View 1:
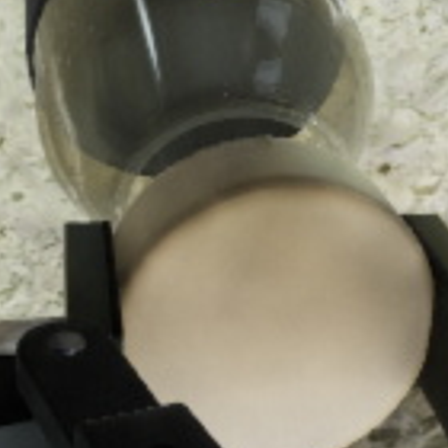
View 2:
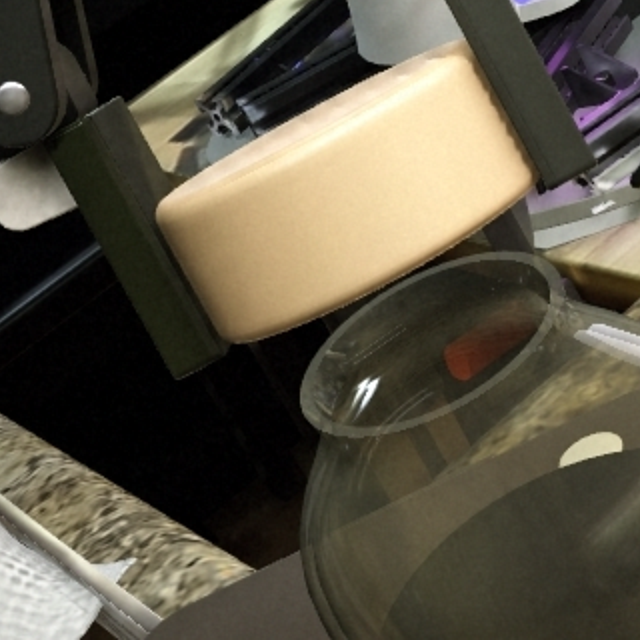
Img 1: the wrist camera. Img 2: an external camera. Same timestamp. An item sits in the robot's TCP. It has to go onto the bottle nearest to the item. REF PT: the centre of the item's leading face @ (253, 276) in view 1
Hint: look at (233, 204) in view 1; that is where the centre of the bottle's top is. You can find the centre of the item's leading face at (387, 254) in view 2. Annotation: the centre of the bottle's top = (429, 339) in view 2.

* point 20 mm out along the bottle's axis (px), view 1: (255, 283)
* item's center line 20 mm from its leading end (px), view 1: (276, 336)
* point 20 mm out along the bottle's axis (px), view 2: (367, 225)
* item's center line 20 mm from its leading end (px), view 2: (316, 126)
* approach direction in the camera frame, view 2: [0.42, 0.81, 0.41]
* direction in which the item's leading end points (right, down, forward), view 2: [0.47, 0.87, 0.12]
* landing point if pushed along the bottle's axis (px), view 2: (436, 344)
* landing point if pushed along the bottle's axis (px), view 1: (237, 215)
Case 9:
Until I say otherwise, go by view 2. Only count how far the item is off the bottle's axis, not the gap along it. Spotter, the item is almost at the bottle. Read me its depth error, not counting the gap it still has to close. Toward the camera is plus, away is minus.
+3 mm
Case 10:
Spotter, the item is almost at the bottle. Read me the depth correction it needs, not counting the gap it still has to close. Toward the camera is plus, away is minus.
-3 mm
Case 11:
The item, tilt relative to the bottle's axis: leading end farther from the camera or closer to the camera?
closer
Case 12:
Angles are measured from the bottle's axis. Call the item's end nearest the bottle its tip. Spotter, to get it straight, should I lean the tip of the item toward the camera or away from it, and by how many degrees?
Away from the camera, 17°
